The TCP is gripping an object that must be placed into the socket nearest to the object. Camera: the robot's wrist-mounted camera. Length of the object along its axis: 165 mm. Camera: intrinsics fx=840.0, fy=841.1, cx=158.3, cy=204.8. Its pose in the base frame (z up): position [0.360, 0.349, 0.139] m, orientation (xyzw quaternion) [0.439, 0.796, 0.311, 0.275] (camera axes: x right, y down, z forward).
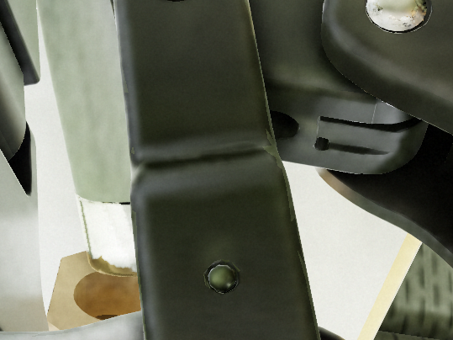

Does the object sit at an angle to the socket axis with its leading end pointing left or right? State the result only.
right

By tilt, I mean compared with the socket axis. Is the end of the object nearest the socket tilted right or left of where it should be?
right

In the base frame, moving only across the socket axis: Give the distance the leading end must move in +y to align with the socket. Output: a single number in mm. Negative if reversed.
-1

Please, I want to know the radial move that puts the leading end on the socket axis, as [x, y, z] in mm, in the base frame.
[0.6, -1.2, 4.4]

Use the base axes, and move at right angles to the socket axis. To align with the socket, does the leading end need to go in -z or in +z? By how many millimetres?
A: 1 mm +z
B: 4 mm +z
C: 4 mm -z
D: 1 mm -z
B

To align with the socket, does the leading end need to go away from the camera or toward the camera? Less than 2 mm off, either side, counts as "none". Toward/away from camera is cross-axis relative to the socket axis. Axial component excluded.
toward

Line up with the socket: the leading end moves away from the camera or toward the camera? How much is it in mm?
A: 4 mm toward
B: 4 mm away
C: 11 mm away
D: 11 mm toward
A

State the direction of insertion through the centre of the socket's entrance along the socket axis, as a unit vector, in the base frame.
[0.91, 0.42, 0.00]

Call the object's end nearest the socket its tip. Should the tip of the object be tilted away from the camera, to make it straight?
Yes
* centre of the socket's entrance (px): (120, 296)
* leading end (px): (133, 263)
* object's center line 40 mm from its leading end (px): (97, 60)
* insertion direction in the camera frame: [-0.05, 0.66, 0.75]
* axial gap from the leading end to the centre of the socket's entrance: 4 mm
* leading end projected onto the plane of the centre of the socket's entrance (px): (132, 278)
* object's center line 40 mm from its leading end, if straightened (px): (141, 95)
